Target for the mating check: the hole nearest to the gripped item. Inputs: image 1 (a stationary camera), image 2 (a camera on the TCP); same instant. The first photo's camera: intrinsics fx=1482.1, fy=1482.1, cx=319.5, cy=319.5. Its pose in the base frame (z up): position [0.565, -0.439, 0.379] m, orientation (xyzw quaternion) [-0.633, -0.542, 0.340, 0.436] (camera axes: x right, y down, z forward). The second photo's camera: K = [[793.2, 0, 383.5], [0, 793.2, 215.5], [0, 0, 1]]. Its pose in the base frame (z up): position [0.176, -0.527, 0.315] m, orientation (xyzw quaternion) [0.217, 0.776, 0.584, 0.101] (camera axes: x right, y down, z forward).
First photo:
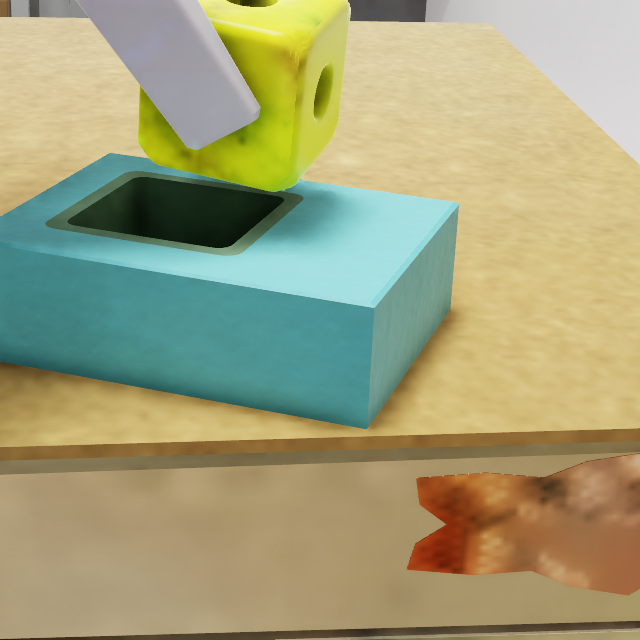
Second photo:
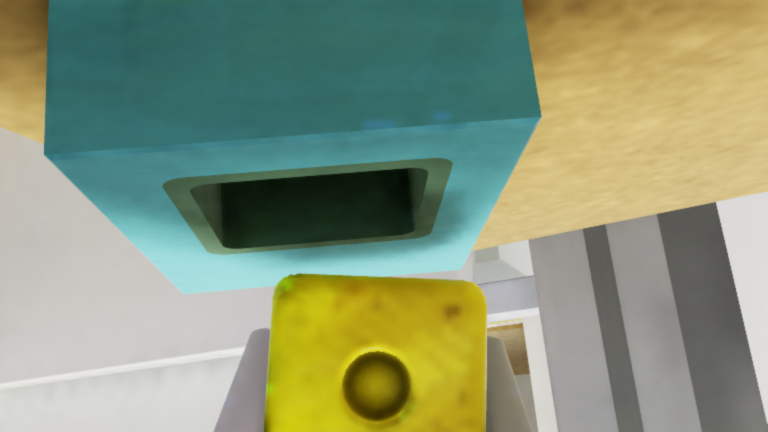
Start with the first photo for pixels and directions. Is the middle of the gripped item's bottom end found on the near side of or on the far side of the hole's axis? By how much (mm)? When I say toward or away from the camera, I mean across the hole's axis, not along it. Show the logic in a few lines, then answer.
The first photo: leading end at [239, 150], hole at [179, 210]
The second photo: leading end at [379, 287], hole at [315, 213]
Let g be the gap along the axis, d the offset away from the first photo's camera, and s the offset to the right in the first photo
s ≈ 13.6 mm
In the first photo it looks 13.8 mm out along the axis: 0.95 g + 0.32 d - 0.01 s = 13.8
In the second photo it looks 11.2 mm across the axis (right is positive): 0.92 d + 0.4 s = 11.2
Solving: g = 12.6 mm, d = 6.3 mm
Answer: Far side, 6.3 mm

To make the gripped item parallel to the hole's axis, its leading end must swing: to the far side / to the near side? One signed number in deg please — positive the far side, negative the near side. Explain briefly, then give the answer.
If it were straight, the gripped item would be seen about 73° from end-on
It's seen about 64° from end-on
Its tail end leans 73 - 64 = 9° to the near side, so its leading end points to the far side
Answer: -9

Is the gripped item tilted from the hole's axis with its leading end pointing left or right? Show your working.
Leading end at [239, 150]
30 mm back along its center line: [248, 25]
If it were straight, that would be at [242, 18]
The difference has a component of 5.7 px right
At about 4.58 px/mm, that's 5.7 / 4.58 = 1.2 mm
Its tail end leans asin(1.2 / 30) = 2° that way, so its leading end points left
Answer: Left

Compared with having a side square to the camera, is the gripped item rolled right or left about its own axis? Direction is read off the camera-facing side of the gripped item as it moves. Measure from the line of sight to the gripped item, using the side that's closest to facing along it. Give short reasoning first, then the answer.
Across its leading end, its midline runs from [167, 133] to [313, 167]
Square to the camera, that would run from [161, 144] to [317, 156]
So it's rolled about 19° left
Answer: Left

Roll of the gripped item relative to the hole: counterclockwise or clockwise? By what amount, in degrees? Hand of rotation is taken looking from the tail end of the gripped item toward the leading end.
Counterclockwise, 1 deg
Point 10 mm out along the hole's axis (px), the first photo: [179, 167]
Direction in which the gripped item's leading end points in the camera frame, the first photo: [-0.09, 0.84, 0.53]
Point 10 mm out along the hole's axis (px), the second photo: [319, 266]
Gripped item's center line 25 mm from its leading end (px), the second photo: [374, 422]
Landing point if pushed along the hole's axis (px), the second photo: [373, 224]
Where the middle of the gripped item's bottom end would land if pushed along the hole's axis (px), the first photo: [238, 202]
